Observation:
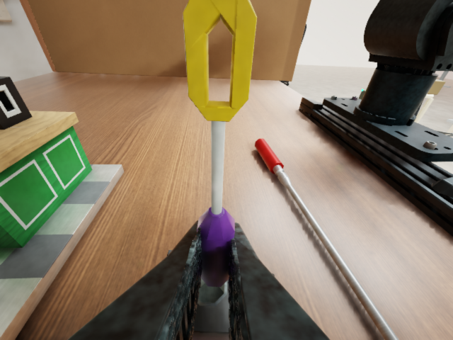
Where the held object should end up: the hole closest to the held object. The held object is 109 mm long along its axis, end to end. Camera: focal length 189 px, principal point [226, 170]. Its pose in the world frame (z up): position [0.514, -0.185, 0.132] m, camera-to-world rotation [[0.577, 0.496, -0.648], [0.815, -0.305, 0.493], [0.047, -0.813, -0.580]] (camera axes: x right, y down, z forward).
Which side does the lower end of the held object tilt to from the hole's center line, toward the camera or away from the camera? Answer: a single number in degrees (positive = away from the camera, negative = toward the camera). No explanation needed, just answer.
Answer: -1

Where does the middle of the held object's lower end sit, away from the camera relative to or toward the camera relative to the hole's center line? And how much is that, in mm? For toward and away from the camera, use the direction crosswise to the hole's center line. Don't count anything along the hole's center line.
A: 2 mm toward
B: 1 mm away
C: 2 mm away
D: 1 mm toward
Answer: C

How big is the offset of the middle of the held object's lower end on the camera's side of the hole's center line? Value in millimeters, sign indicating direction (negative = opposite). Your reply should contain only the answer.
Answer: -2

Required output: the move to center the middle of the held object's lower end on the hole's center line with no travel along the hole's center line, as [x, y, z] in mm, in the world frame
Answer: [-0.2, -3.6, 0.0]

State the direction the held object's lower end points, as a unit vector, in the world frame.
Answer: [0.02, -0.01, -1.00]

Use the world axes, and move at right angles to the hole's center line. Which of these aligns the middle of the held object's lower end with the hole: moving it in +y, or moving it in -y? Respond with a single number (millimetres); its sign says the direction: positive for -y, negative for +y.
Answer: 4

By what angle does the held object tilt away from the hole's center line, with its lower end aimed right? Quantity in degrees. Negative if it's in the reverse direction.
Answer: 0

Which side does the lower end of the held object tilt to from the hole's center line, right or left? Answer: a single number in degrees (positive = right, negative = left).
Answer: 0
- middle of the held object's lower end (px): [215, 273]
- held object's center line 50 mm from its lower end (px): [216, 202]
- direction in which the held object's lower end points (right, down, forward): [-0.04, 0.83, 0.56]
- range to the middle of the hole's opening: 12.0 cm
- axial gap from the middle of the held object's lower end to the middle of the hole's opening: 9 mm
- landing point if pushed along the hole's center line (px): [215, 281]
